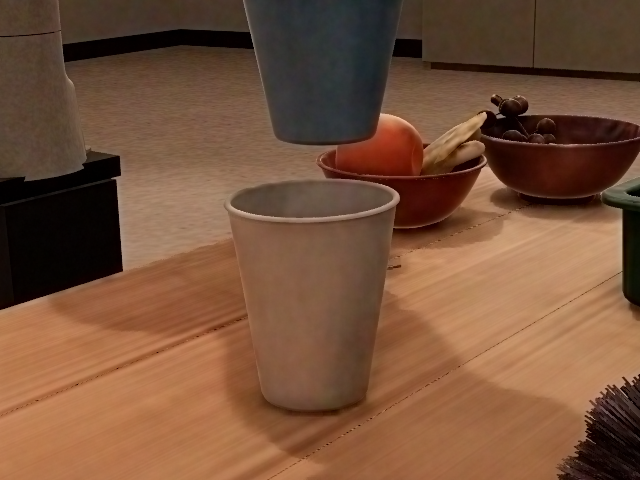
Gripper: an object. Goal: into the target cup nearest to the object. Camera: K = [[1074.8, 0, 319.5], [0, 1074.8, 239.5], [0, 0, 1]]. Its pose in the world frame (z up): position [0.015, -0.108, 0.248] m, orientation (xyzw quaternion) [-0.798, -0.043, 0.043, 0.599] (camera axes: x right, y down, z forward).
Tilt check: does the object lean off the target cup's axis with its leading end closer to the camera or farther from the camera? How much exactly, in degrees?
Closer, 1°
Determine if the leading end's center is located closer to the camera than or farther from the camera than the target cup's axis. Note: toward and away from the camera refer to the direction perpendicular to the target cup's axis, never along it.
Closer
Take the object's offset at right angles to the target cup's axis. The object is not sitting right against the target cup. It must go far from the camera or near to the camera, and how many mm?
Far from the camera, by 12 mm.
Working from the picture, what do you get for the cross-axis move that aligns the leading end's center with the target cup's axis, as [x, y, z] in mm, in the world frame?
[-8.8, 11.2, 0.0]
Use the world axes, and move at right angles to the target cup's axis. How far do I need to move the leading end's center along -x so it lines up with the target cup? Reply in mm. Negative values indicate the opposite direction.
9
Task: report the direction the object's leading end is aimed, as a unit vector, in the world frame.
[0.00, -0.01, -1.00]
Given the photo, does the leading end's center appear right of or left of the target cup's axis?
Right
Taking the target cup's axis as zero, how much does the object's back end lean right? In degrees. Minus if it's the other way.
0
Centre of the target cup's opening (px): x=312, y=197
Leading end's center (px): x=325, y=137
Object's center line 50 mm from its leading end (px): x=323, y=38
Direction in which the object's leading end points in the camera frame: [0.02, 0.96, 0.27]
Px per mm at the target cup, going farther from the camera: 0.5
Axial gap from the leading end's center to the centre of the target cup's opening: 34 mm
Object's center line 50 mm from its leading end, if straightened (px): x=323, y=38
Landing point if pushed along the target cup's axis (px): x=326, y=203
